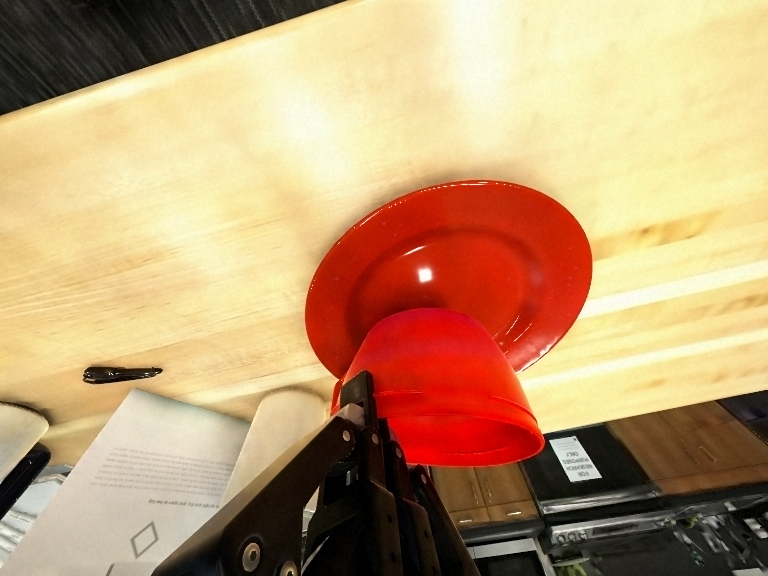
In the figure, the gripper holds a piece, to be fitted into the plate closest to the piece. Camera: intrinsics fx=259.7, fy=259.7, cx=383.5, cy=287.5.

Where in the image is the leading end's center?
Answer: [424, 341]

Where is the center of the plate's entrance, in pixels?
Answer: [447, 325]

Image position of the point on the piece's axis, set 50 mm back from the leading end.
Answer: [427, 399]

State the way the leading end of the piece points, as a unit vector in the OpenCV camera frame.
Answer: [0.06, -0.73, 0.68]

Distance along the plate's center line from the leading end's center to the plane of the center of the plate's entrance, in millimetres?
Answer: 15.4 mm

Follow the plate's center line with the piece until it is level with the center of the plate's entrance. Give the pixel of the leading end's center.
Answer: [420, 328]

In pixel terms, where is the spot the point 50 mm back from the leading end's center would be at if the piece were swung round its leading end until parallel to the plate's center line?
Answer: [439, 394]

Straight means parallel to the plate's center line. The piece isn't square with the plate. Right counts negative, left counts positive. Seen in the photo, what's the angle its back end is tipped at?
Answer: 11°

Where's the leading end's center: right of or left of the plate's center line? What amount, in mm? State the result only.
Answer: Left, 24.5 mm

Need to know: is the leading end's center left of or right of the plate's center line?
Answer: Left

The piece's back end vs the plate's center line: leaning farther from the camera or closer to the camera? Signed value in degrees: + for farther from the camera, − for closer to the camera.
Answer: 7

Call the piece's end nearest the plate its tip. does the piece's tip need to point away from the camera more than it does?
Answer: yes
